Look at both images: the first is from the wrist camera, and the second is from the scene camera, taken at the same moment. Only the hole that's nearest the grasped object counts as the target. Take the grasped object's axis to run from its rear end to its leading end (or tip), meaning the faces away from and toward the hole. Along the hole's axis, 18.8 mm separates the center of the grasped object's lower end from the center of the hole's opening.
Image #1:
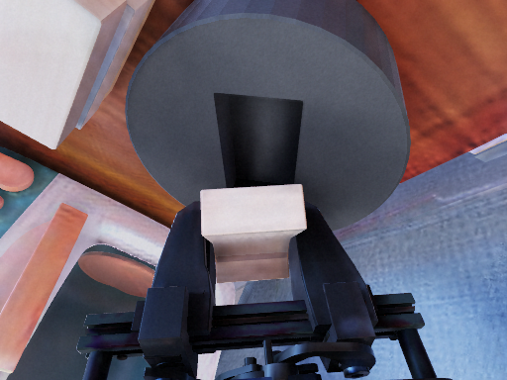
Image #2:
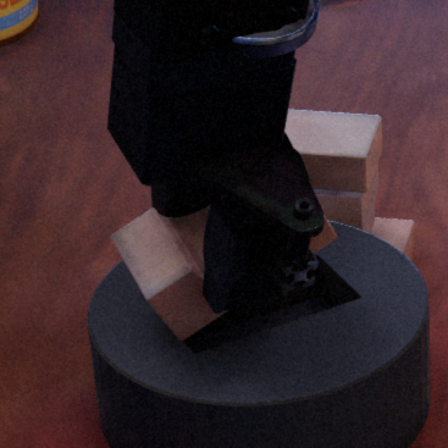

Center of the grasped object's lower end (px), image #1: [249, 206]
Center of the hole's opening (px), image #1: [258, 162]
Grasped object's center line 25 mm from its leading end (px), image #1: [254, 273]
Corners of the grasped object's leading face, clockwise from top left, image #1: [199, 189], [302, 183], [279, 215], [216, 219]
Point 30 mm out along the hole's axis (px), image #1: [242, 221]
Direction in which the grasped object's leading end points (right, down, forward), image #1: [-0.07, -0.97, 0.24]
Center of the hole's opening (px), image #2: [258, 302]
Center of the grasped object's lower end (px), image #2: [240, 258]
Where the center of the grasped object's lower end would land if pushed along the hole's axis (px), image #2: [243, 307]
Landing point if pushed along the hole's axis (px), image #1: [258, 171]
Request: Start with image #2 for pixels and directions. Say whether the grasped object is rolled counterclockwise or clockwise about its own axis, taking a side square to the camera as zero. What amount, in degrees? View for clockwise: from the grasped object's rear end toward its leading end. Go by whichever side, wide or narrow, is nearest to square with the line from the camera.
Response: Clockwise, 3°
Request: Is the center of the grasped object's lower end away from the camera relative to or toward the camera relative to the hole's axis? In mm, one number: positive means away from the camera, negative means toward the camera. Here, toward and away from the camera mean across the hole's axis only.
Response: -2
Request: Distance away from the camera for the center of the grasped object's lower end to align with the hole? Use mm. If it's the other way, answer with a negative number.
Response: 2
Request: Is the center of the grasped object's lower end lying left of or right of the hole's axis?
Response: Left
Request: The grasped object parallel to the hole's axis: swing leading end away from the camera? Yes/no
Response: No
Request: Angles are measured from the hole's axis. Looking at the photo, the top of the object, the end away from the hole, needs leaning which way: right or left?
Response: right
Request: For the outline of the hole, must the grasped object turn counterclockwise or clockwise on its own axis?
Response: Counterclockwise
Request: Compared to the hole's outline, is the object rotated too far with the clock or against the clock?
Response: with
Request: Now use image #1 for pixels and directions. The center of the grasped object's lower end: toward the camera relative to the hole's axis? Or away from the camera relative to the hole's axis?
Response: Away
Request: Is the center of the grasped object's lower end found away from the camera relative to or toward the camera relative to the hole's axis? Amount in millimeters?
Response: Away, 5 mm
